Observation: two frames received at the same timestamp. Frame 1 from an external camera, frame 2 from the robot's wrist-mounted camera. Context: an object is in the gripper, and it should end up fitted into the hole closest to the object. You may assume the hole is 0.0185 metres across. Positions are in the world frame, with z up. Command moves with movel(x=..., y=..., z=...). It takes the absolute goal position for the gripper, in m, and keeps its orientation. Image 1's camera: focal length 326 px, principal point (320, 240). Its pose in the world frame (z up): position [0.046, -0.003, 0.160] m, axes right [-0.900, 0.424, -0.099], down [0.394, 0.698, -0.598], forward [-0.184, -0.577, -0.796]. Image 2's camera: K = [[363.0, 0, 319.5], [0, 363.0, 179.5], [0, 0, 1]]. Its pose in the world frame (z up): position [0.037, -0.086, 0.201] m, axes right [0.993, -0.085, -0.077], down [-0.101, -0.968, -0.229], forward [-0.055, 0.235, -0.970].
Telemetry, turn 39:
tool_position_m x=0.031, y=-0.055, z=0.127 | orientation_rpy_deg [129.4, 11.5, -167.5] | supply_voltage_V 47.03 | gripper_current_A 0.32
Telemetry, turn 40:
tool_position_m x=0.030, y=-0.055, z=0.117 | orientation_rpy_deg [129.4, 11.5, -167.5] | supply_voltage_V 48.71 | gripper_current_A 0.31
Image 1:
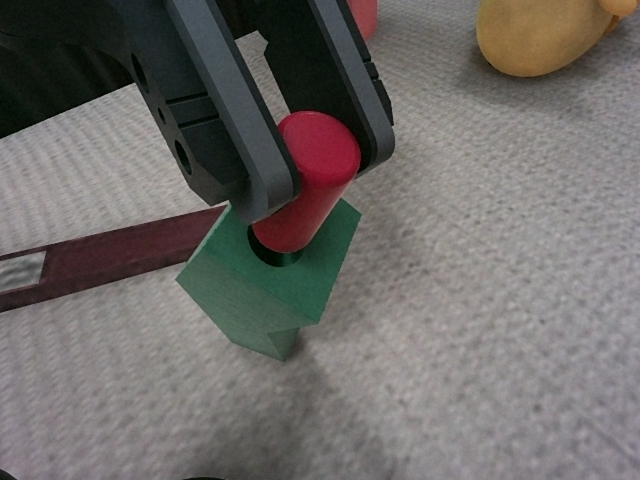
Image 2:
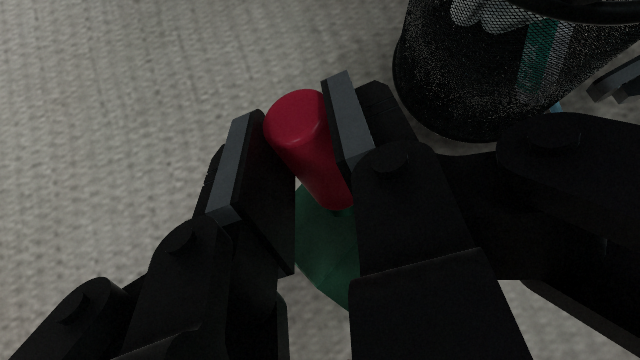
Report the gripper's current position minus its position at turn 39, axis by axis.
x=-0.001, y=0.000, z=-0.010
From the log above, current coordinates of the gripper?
x=0.030, y=-0.055, z=0.117
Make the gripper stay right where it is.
movel(x=0.030, y=-0.055, z=0.117)
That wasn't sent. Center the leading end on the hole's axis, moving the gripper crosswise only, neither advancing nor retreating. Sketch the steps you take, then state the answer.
Now at x=0.030, y=-0.055, z=0.117
Move by x=0.000, y=0.001, z=-0.001
x: 0.030 + 0.000 = 0.030
y: -0.055 + 0.001 = -0.054
z: 0.117 - 0.001 = 0.116
So: movel(x=0.030, y=-0.054, z=0.116)
